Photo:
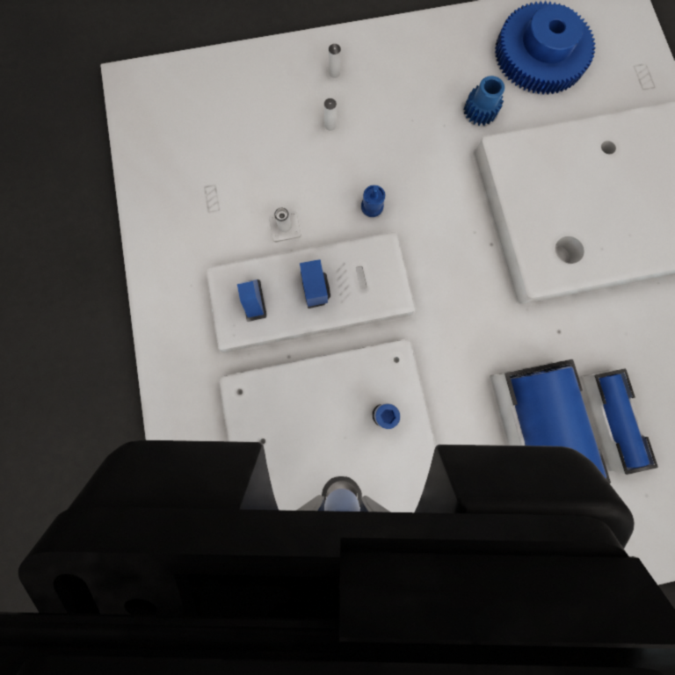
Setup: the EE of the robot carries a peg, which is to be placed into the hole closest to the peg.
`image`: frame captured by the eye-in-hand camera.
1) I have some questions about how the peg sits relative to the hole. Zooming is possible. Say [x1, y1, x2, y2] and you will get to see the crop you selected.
[290, 450, 390, 550]
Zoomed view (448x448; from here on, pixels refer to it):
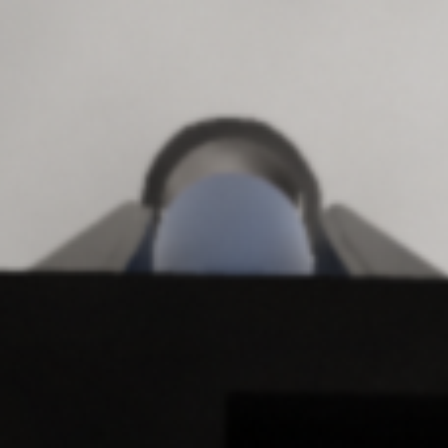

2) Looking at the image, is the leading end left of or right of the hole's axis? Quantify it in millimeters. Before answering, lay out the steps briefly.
Leading end at (231, 252), hole at (231, 212)
Gap along the axis ≈ 30.5 mm
Pushed straight in, it lands at (227, 186)
Its miss has a component of 4.6 px left
Scale that way ≈ 8.3 px/mm
Offset = 4.6 / 8.3 = 0.6 mm
=> Left, 0.6 mm

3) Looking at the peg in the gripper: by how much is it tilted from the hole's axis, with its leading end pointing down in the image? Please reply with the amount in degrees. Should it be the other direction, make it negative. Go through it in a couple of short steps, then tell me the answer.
Leading end at (231, 252)
10 mm back along its center line: (232, 277)
If it were straight, that would be at (233, 279)
The difference has a component of 2.1 px up in the image
At about 10.85 px/mm, that's 2.1 / 10.85 = 0.2 mm
Its tail end leans asin(0.2 / 10) = 1° that way, so its leading end points down in the image
=> 1

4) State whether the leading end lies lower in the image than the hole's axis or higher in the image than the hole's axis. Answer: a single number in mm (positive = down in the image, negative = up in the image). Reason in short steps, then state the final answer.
Leading end at (231, 252), hole at (231, 212)
Gap along the axis ≈ 30.5 mm
Pushed straight in, it lands at (227, 186)
Its miss has a component of 26.5 px up in the image
Scale that way ≈ 8.74 px/mm
Offset = 26.5 / 8.74 = 3.0 mm
=> -3.0
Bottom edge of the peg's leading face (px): (231, 335)
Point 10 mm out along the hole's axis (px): (233, 233)
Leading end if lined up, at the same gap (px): (236, 283)
